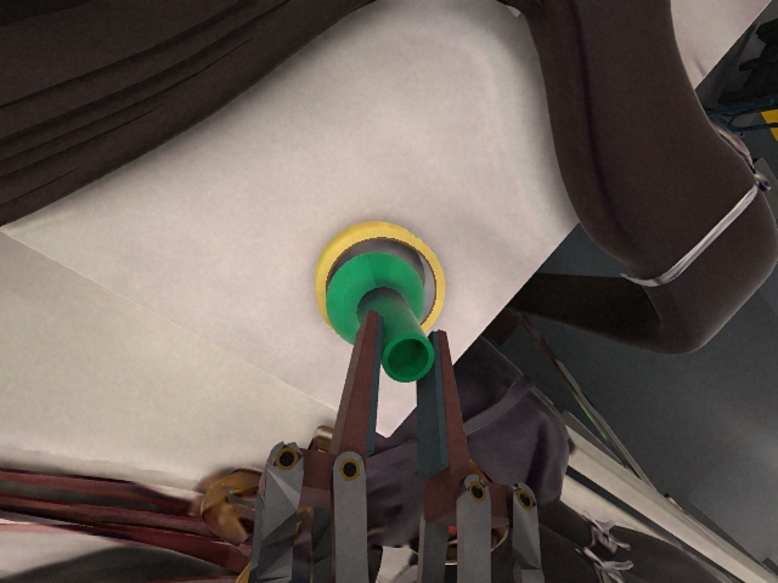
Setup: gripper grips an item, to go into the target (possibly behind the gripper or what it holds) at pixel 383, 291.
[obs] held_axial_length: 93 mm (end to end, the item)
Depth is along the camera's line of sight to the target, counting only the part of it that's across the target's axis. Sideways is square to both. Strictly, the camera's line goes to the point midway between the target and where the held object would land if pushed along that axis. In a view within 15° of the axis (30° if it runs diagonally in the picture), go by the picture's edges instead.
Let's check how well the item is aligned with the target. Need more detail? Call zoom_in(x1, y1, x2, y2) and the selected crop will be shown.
zoom_in(280, 210, 530, 460)
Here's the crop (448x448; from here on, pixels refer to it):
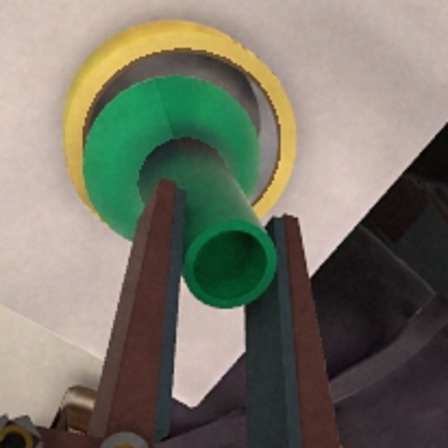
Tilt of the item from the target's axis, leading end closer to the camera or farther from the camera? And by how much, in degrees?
3° farther
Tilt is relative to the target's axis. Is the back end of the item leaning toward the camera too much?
Yes
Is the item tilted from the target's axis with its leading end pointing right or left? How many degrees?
2° left
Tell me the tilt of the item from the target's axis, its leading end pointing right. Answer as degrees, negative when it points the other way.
-2
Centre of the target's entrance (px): x=185, y=146
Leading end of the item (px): x=173, y=164
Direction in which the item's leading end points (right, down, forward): [-0.18, -0.25, 0.95]
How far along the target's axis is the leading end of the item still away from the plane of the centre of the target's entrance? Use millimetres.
Hard to tell from this far: roughly 3 to 28 mm. A closer look would settle it.
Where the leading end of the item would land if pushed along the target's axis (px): x=170, y=155
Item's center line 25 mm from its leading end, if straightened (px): x=182, y=188
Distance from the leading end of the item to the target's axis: 7 mm
